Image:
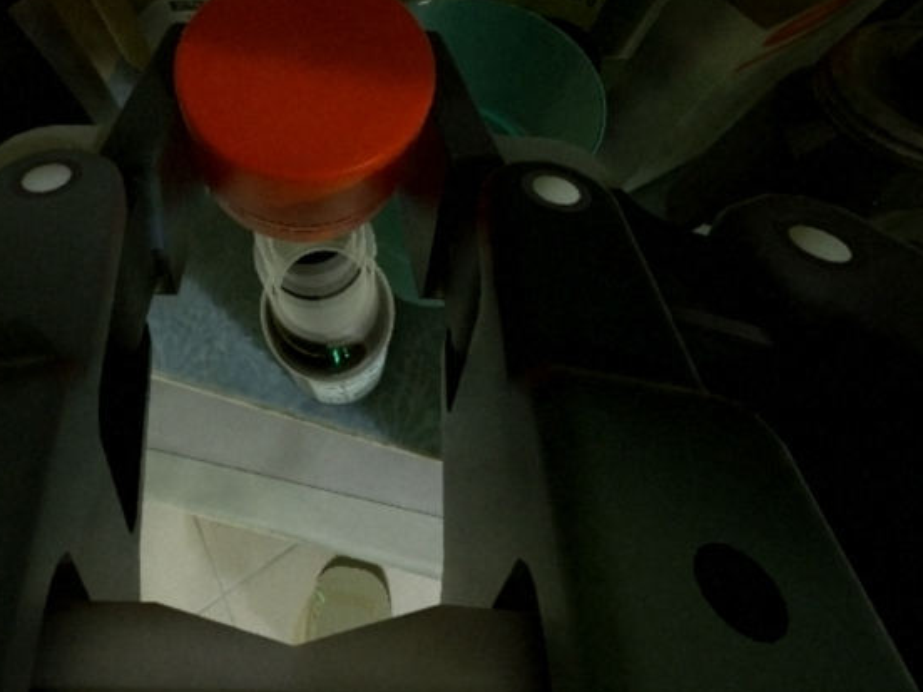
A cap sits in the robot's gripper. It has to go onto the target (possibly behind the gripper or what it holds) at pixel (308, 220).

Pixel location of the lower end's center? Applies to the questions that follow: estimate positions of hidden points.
x=302, y=142
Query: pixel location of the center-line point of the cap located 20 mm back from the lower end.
x=305, y=69
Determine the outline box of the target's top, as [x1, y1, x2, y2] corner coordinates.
[253, 171, 364, 275]
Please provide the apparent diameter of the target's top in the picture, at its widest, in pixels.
112 px
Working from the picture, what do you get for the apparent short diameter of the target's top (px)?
104 px
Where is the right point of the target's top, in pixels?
x=364, y=209
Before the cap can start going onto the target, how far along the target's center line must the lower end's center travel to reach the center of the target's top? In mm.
46.4 mm
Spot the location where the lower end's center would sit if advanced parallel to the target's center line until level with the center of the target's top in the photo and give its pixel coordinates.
x=321, y=248
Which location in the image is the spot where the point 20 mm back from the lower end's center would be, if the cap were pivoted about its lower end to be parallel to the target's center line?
x=287, y=60
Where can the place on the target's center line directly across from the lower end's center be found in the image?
x=285, y=107
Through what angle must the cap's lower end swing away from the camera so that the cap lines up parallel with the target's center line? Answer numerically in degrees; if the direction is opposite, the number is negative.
-5.4
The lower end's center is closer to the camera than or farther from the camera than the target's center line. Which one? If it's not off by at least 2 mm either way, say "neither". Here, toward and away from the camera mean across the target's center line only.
closer
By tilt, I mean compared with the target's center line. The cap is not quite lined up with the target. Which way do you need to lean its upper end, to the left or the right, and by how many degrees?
To the left, 5.4°
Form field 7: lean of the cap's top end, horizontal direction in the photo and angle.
Right, 5.4°
